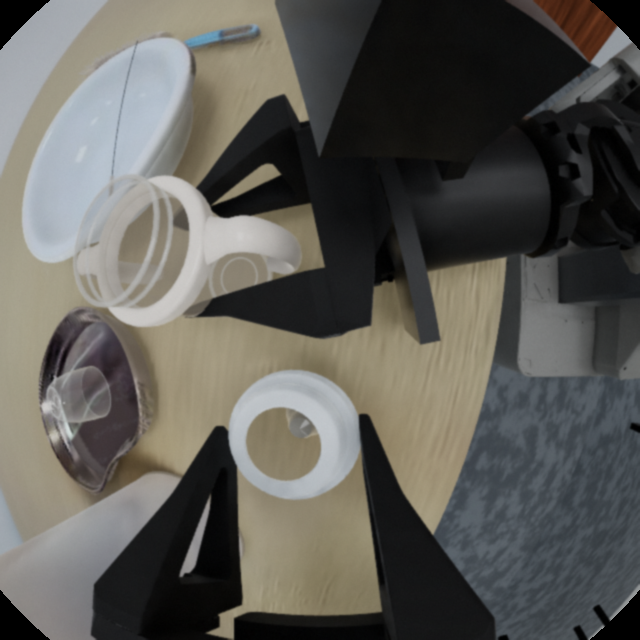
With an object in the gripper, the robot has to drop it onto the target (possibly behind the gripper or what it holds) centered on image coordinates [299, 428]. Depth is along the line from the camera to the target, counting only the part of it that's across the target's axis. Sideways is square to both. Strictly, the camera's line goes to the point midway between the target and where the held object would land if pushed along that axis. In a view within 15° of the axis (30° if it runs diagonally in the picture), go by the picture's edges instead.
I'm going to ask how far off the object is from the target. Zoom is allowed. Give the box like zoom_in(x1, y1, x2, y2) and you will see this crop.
zoom_in(210, 350, 390, 530)
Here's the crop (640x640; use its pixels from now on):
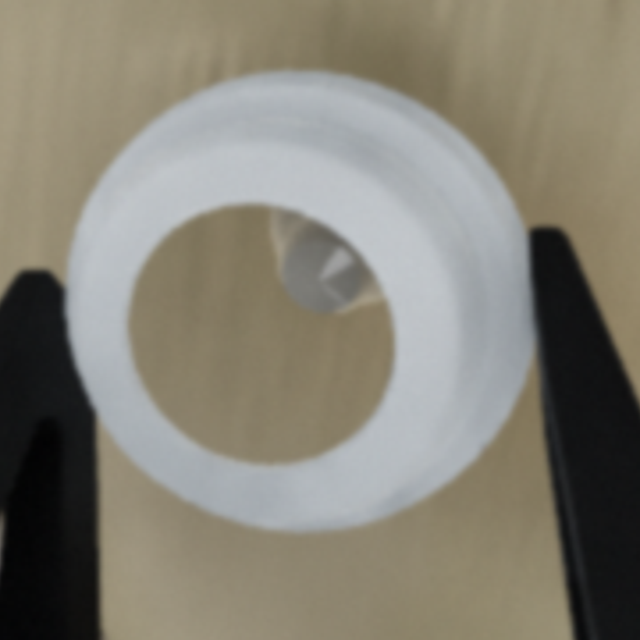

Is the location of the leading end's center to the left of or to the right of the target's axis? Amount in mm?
0 mm

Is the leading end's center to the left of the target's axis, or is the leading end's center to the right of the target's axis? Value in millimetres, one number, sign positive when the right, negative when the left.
0

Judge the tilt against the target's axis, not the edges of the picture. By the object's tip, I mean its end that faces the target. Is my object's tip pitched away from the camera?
Yes.

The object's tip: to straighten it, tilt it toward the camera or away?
Toward, by 14°.

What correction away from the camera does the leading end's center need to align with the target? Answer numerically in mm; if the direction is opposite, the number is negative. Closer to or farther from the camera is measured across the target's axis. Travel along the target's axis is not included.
0

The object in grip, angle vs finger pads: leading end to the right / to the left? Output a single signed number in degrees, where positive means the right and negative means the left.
0
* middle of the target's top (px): [319, 279]
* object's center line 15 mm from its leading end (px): [274, 324]
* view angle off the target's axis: 25°
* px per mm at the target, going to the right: 8.5
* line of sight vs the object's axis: 14°
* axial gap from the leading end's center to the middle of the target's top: 7 mm
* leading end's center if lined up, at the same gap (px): [305, 303]
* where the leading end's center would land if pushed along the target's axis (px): [317, 276]
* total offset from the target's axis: 0 mm
